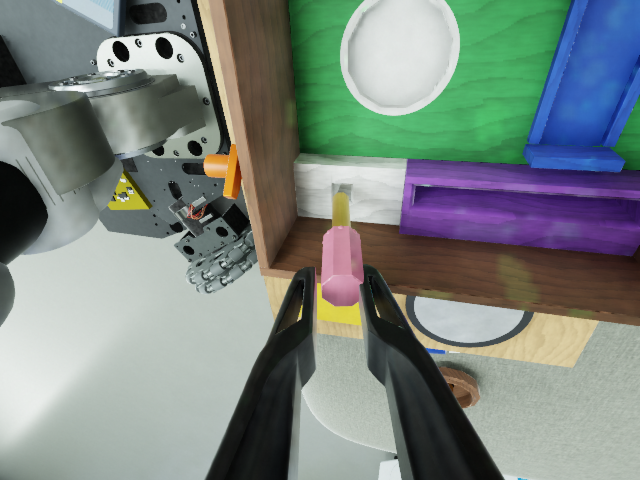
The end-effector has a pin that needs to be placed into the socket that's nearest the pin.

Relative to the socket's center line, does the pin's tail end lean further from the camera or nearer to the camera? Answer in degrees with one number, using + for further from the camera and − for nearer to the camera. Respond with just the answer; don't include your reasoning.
-4
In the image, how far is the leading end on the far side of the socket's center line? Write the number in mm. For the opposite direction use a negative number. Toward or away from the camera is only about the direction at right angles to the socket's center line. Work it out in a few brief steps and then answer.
Leading end at (340, 196), socket at (342, 193)
Gap along the axis ≈ 8.7 mm
Pushed straight in, it lands at (344, 185)
Its miss has a component of 8.1 px nearer to the camera
Scale that way ≈ 2.2 px/mm
Offset = 8.1 / 2.2 = 3.7 mm
=> -3.7
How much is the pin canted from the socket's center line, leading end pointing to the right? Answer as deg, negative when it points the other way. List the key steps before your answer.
Leading end at (340, 196)
50 mm back along its center line: (342, 286)
If it were straight, that would be at (305, 286)
The difference has a component of 34.7 px to the right
At about 3.82 px/mm, that's 34.7 / 3.82 = 9.1 mm
Its tail end leans asin(9.1 / 50) = 10° that way, so its leading end points to the left
=> -10
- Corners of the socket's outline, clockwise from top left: (332, 183), (352, 185), (352, 203), (332, 201)
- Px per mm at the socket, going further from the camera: 2.2
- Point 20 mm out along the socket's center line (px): (332, 219)
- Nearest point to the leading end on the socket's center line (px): (338, 204)
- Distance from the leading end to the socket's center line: 3.7 mm
